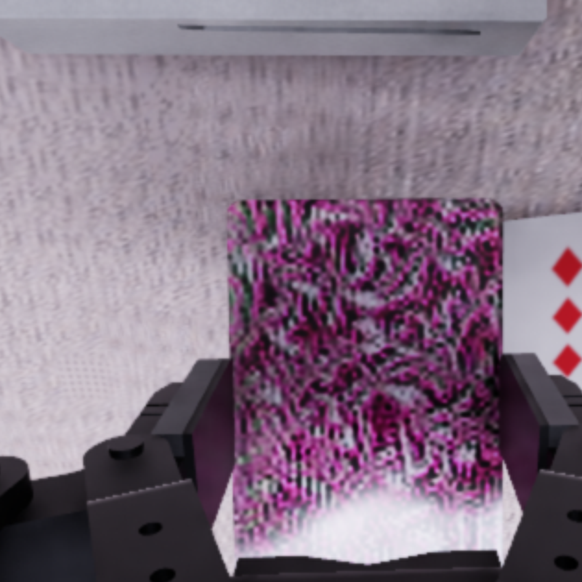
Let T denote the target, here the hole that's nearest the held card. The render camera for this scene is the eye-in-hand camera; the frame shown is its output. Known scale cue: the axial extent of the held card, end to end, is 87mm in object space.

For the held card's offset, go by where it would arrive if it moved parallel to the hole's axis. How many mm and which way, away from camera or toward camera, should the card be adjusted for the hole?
3 mm toward the camera.

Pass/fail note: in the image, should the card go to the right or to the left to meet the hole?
To the left

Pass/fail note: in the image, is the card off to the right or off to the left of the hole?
Off to the right
